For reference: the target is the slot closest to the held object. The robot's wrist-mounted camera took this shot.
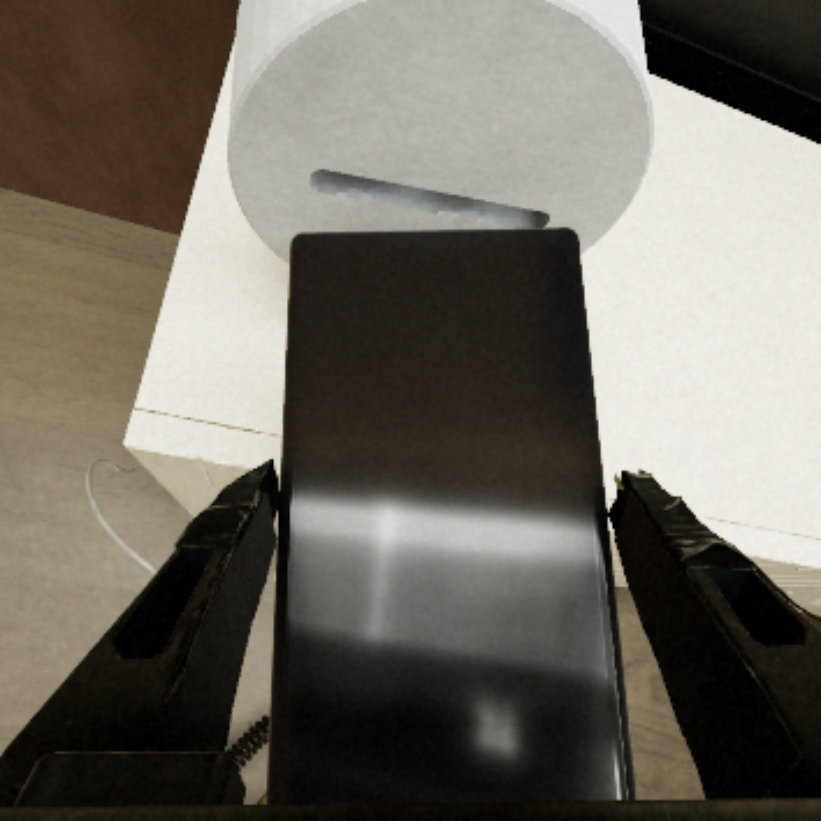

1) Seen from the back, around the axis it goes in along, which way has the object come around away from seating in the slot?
Counterclockwise

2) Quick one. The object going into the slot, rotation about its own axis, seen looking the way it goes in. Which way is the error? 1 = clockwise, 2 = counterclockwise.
2

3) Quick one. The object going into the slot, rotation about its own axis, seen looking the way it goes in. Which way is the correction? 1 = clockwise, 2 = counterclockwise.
1

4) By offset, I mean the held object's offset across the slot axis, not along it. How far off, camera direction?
17.9 mm too close to the camera.
